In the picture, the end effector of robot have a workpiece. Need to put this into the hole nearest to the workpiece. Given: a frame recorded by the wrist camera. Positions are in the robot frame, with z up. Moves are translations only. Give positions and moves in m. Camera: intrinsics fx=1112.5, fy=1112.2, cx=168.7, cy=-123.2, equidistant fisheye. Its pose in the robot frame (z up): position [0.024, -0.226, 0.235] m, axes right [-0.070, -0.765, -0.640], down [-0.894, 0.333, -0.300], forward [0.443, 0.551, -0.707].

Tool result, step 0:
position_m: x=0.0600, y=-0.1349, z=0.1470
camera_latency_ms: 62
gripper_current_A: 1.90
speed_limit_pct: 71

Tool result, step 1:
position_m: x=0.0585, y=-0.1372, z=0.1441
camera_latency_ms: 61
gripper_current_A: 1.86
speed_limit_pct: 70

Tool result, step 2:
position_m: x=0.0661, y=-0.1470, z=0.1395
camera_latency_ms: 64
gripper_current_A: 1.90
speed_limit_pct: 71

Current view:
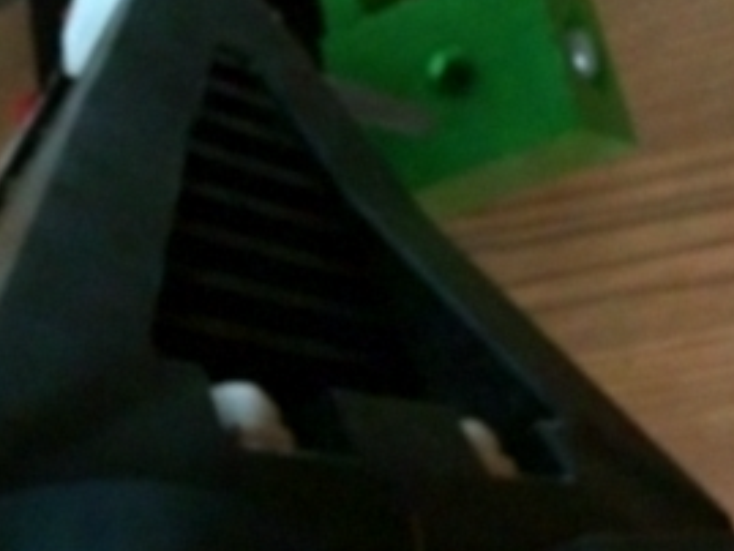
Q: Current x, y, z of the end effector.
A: x=0.0661, y=-0.1470, z=0.1395
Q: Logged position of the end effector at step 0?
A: x=0.0600, y=-0.1349, z=0.1470
